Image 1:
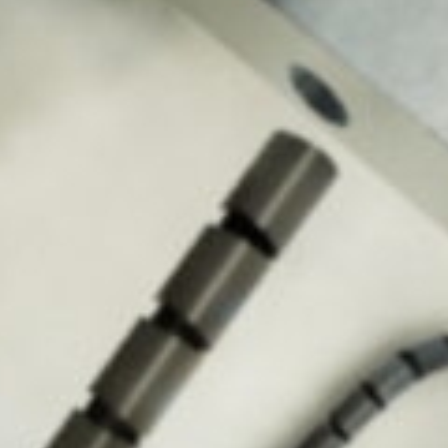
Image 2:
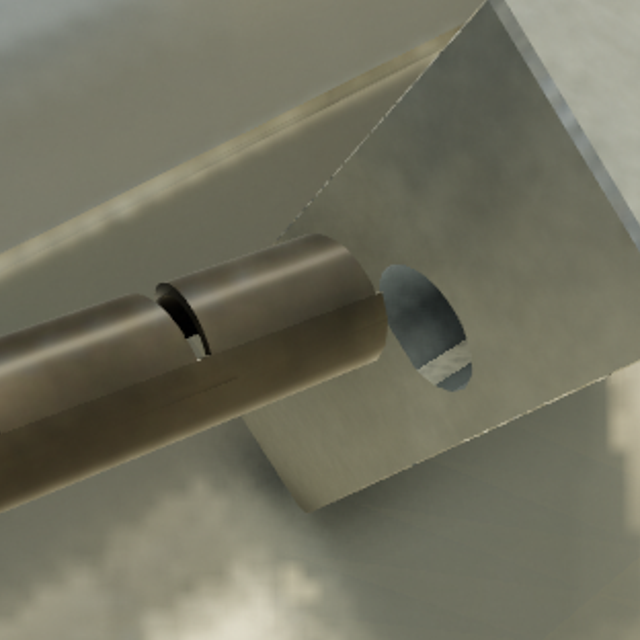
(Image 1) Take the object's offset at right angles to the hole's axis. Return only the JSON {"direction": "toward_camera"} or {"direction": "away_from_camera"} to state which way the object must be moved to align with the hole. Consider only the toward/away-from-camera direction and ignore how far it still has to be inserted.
{"direction": "away_from_camera"}
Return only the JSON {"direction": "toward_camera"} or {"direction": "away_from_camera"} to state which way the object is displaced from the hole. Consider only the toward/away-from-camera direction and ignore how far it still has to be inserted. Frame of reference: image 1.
{"direction": "toward_camera"}
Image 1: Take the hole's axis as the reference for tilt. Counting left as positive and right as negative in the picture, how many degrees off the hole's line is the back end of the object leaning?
-6°
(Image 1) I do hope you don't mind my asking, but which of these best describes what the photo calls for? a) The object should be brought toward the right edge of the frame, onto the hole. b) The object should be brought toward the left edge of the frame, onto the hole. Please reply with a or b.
b
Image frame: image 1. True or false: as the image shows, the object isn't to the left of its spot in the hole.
True
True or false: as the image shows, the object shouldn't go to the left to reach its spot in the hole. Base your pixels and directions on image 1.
False
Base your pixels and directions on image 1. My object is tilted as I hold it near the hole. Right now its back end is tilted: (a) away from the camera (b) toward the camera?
b
